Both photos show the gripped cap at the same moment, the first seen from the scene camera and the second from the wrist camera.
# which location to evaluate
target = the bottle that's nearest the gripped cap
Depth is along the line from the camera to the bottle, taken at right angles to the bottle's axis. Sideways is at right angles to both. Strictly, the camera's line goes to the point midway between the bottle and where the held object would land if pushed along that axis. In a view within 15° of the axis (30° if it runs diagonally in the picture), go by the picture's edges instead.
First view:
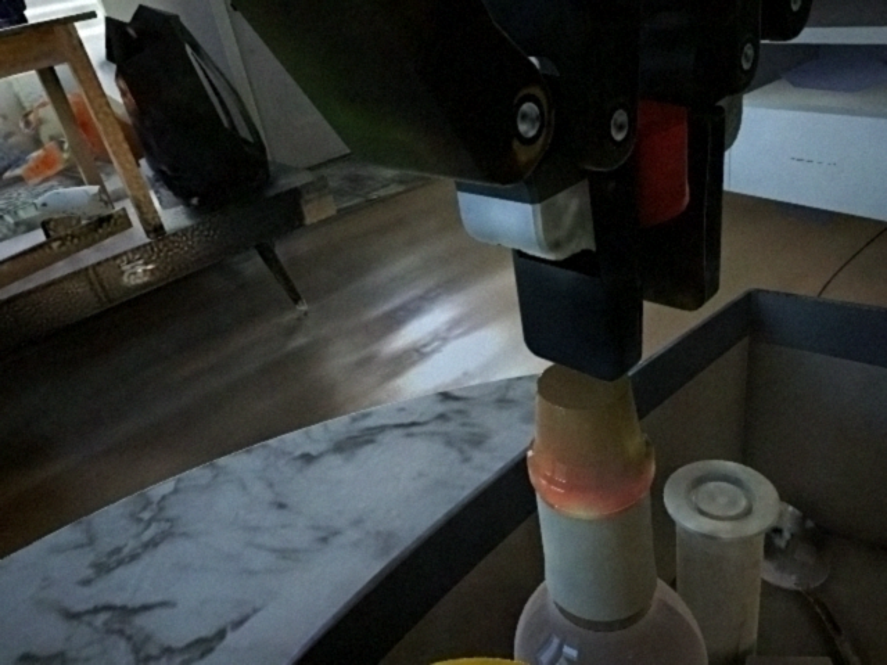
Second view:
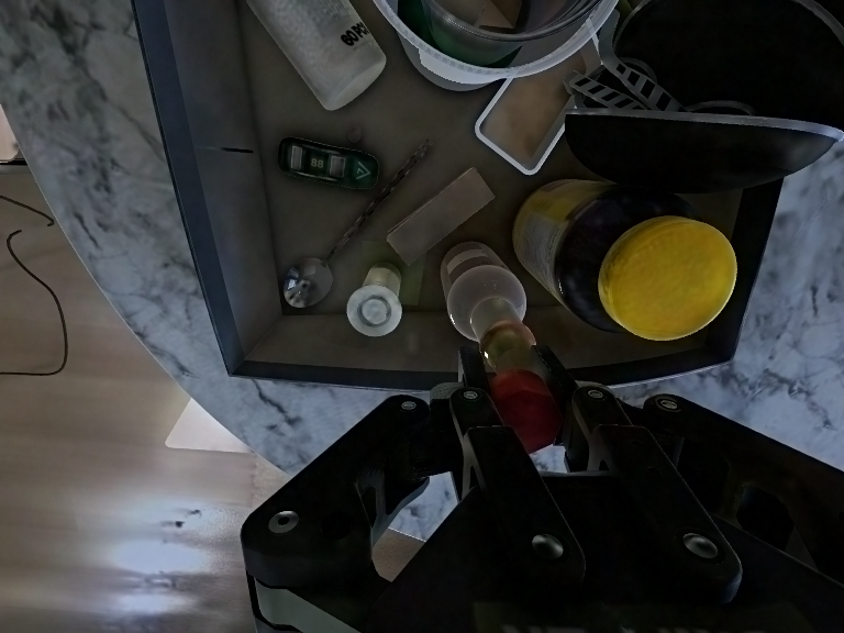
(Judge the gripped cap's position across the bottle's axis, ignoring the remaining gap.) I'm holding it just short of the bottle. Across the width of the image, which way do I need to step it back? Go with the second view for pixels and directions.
To the right.
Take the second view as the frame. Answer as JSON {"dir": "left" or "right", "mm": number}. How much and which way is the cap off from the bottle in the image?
{"dir": "left", "mm": 6}
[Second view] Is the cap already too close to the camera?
Yes
